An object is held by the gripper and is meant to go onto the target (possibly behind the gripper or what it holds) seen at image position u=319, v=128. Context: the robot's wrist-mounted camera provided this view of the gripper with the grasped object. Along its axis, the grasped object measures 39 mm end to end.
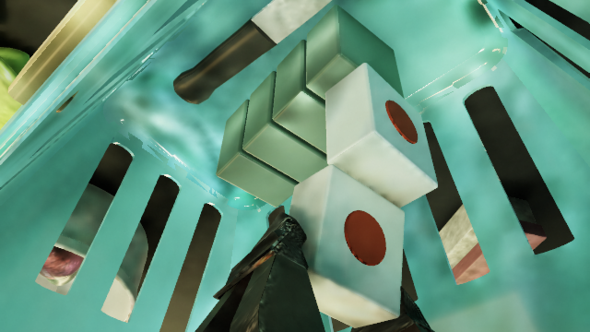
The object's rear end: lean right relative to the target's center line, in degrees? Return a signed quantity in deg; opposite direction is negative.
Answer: -9.4
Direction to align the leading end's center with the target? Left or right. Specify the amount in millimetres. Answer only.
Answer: 10.1 mm left
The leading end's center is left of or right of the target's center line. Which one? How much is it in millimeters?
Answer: 10.1 mm right
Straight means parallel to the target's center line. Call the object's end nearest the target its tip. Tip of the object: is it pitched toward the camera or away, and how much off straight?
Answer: Toward, 6.4°
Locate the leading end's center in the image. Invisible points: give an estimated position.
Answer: (350, 197)
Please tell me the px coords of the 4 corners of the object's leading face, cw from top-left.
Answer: (293, 184), (331, 161), (406, 210), (365, 228)
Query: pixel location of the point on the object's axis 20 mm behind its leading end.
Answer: (343, 247)
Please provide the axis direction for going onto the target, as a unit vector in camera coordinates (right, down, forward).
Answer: [0.03, -0.71, 0.71]
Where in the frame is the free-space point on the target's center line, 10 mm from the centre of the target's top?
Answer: (320, 144)
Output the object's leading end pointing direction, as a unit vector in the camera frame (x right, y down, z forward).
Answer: [0.18, -0.78, 0.60]
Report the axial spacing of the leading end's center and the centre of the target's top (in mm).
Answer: 38.6
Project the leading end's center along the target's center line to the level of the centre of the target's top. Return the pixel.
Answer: (344, 126)
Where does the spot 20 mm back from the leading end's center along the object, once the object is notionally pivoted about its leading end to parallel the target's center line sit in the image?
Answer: (353, 244)
